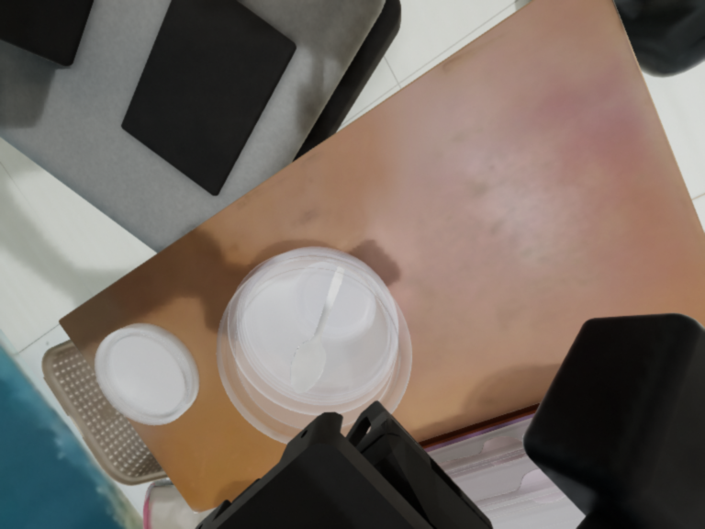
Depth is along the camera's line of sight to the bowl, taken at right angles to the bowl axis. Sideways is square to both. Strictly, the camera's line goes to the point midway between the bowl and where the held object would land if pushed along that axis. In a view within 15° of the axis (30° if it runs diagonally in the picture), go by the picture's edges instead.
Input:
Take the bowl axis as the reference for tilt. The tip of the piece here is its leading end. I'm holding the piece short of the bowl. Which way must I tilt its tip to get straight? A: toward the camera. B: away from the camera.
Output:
A
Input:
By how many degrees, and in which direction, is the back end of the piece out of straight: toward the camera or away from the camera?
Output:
9°, toward the camera
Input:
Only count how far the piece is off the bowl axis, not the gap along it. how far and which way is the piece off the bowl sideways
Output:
7.2 mm right
